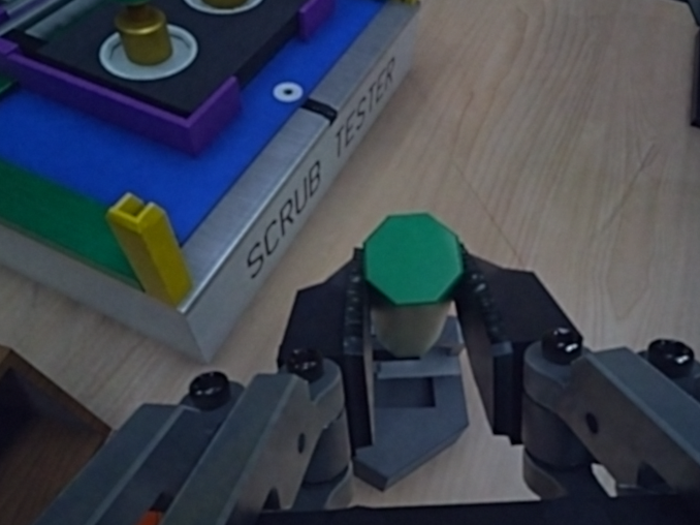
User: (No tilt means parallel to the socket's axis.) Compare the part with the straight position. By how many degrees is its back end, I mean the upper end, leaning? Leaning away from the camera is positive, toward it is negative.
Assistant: -17°
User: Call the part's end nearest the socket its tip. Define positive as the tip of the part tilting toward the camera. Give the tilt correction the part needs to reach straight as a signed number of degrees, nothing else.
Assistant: 17
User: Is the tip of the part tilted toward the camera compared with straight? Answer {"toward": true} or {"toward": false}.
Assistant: {"toward": false}
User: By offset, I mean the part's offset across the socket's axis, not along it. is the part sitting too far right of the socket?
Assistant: yes
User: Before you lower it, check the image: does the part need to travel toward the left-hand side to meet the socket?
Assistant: Yes
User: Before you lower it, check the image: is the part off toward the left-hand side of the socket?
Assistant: No
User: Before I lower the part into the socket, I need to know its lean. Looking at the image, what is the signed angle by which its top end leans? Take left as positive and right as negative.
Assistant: 3°
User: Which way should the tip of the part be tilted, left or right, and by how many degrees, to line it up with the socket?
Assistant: Left, 3 degrees
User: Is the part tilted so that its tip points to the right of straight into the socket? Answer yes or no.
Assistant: yes
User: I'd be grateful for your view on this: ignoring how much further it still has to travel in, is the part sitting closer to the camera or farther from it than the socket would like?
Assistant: farther
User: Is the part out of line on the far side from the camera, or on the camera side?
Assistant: On the far side from the camera, 8.3 mm.
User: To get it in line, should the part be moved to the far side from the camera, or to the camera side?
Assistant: To the camera side, 8.3 mm.
